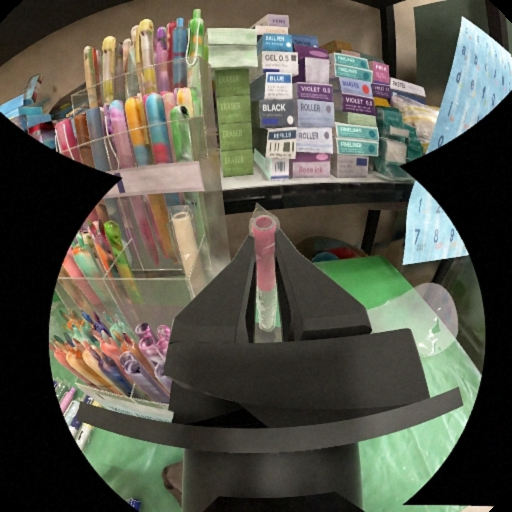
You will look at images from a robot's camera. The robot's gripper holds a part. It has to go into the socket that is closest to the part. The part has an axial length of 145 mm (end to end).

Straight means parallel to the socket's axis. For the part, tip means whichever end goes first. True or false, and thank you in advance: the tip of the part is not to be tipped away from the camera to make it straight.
True
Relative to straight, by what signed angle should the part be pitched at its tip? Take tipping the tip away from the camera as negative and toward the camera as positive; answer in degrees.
+17°
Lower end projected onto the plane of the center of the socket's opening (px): (267, 338)
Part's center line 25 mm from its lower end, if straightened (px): (267, 307)
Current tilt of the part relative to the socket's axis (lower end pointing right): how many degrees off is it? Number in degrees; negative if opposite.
0
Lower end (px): (267, 324)
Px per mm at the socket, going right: 0.9
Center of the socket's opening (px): (267, 336)
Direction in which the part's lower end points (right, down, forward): [0.05, 0.61, 0.79]
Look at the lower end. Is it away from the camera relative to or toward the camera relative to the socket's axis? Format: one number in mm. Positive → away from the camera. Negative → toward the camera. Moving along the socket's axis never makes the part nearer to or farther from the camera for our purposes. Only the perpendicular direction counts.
-3.0
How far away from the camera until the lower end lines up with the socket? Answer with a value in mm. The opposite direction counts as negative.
3.0
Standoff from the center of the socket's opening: 24.2 mm
